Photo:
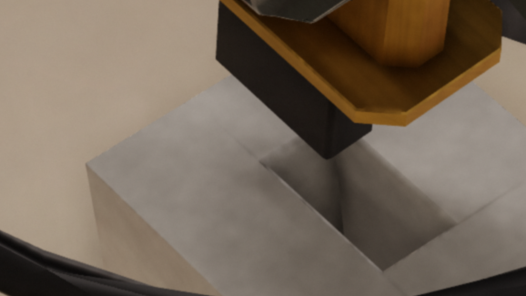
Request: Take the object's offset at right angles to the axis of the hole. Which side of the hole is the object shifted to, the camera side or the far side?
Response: The far side, 3.9 mm.
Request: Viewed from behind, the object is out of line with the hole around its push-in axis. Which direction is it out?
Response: Counterclockwise
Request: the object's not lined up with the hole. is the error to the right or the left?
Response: to the left
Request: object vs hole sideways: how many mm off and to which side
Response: 8.0 mm, left
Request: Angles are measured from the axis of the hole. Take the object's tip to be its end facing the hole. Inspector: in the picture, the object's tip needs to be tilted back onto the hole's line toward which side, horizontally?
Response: Right
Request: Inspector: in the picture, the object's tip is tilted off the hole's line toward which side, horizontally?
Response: Left
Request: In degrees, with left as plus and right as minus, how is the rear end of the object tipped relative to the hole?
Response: -7°
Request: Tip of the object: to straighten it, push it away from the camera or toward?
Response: Toward
